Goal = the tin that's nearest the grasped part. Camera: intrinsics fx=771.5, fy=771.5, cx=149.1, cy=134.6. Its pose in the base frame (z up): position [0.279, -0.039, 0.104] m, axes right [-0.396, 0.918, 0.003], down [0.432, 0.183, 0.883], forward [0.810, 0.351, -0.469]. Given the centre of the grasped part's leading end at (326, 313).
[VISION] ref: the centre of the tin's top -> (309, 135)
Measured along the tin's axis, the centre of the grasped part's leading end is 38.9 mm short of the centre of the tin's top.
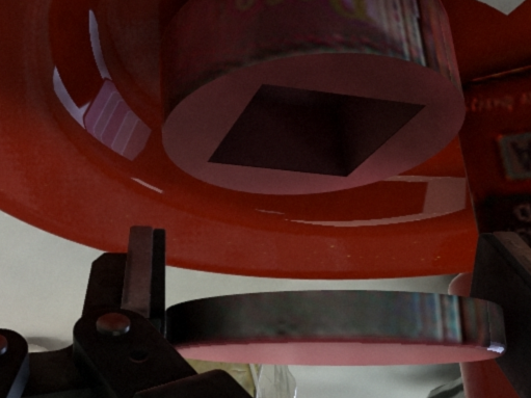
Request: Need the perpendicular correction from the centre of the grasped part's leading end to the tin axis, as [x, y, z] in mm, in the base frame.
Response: [-3.4, -1.8, 0.0]
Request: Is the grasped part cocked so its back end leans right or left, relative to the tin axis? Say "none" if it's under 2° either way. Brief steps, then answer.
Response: Leading end at (326, 313)
10 mm back along its center line: (329, 365)
If it were straight, that would be at (332, 364)
The difference has a component of 2.9 px left
At about 5.17 px/mm, that's 2.9 / 5.17 = 0.6 mm
Its back end leans asin(0.6 / 10) = 3° that way, so its leading end points right
Answer: left
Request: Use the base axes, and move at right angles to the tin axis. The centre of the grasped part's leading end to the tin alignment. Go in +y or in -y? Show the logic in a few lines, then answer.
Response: Move right ≈ 0.5 mm, along [-0.59, 0.80, 0.00]
Move away from the camera ≈ -3.8 mm, along [0.80, 0.59, 0.00]
y: 0.5 × 0.8 + -3.8 × 0.59 = -1.8 mm
Answer: -y
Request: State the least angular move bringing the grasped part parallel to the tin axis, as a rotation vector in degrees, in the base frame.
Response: [2, -8, 0]
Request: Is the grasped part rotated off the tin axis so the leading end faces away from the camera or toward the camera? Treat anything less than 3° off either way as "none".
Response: toward
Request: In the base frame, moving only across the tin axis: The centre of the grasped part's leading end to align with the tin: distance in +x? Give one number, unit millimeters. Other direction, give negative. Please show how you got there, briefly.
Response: Move right ≈ 0.5 mm, along [-0.59, 0.80, 0.00]
Move away from the camera ≈ -3.8 mm, along [0.80, 0.59, 0.00]
x: 0.5 × -0.59 + -3.8 × 0.8 = -3.3 mm
Answer: -3.3
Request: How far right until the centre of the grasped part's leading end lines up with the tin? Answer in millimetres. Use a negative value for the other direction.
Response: 0.5
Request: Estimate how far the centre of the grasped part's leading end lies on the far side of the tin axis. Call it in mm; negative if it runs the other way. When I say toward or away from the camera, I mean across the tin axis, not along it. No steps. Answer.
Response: 3.8
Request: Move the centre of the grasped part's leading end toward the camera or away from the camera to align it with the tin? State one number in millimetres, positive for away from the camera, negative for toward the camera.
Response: -3.8
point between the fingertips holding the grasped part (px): (314, 262)
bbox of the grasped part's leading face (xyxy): [166, 289, 502, 330]
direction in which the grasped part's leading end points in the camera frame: [0.02, -0.94, 0.34]
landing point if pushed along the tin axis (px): (307, 143)
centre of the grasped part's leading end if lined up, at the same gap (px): (328, 308)
